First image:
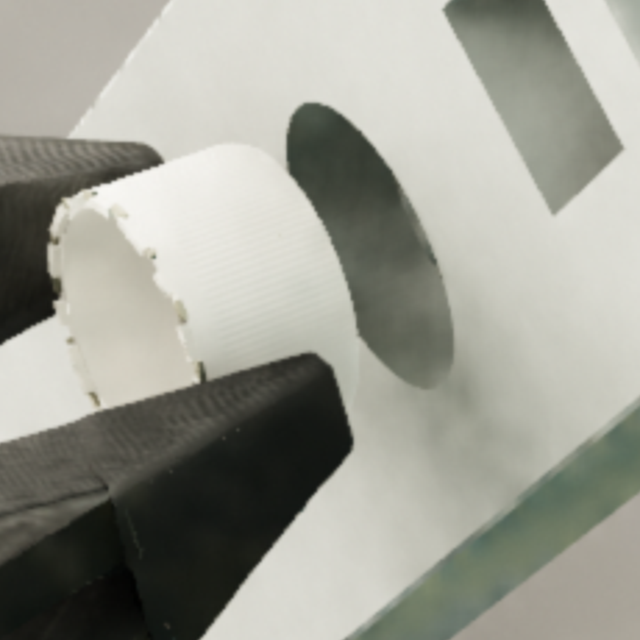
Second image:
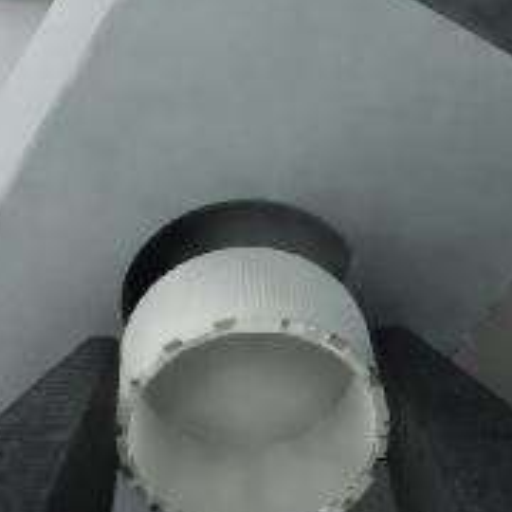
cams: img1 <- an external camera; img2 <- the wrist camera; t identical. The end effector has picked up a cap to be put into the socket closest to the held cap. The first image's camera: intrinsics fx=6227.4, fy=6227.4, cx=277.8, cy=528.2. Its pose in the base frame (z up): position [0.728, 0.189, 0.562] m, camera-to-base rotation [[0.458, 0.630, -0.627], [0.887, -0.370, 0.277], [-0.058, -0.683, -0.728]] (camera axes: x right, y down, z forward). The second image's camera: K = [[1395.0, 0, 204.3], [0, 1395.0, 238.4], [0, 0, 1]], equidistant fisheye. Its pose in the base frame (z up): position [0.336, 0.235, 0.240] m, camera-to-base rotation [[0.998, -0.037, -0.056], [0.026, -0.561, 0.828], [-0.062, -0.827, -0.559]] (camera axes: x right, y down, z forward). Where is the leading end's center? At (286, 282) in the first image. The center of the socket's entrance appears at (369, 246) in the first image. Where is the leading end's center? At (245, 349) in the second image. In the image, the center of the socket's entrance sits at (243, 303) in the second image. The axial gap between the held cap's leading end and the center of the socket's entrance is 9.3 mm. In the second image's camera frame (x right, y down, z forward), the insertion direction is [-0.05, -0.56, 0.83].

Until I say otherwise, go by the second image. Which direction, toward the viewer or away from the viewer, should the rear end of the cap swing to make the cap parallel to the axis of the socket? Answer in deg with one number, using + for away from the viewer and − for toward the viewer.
5.7
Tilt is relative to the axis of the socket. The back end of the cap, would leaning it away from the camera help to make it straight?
Yes
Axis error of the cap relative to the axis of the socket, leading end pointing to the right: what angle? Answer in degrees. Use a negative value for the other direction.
0.7
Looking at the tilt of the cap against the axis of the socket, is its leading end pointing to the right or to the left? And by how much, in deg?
right, 0.7°
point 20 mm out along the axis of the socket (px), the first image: (195, 329)
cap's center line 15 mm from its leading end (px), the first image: (153, 332)
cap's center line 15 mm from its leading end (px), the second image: (252, 422)
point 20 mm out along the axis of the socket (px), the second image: (256, 406)
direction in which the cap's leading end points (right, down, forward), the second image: [-0.03, -0.47, 0.88]
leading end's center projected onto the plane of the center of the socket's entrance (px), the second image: (239, 304)
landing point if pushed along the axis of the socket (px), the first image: (366, 244)
